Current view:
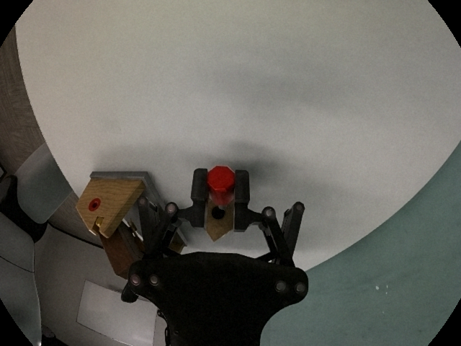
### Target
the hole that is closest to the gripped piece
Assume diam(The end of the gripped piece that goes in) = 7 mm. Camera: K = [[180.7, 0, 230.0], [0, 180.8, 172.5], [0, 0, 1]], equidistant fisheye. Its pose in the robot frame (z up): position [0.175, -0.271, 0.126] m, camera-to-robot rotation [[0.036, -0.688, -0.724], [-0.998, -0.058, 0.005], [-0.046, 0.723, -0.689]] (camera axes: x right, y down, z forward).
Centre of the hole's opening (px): (218, 212)
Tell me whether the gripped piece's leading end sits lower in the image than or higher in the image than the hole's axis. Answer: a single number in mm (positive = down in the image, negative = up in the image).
-4
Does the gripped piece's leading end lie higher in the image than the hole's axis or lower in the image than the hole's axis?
Higher
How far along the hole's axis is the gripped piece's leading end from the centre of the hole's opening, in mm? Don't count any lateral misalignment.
Can't tell exactly from nearly end-on: roughly 0 to 17 mm. A side view would settle it.
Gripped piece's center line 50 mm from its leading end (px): (221, 180)
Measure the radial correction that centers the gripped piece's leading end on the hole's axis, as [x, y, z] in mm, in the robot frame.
[-2.3, 4.9, 4.0]
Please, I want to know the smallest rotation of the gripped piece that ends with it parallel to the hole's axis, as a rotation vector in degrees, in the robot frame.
[-1, -9, 4]
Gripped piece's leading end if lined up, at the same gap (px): (216, 211)
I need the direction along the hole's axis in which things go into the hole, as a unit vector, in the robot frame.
[-0.90, -0.07, -0.43]
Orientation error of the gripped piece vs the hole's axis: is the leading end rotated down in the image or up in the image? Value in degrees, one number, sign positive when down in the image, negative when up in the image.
9
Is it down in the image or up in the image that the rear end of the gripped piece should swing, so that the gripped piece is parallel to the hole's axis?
Down
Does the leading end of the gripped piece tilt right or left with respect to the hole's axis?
Left
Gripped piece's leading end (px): (222, 206)
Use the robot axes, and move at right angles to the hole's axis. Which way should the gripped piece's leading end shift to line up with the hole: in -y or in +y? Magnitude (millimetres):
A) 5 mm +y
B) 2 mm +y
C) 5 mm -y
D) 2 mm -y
A
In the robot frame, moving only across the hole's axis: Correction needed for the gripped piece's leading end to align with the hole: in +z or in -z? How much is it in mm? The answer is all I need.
+z, 4 mm
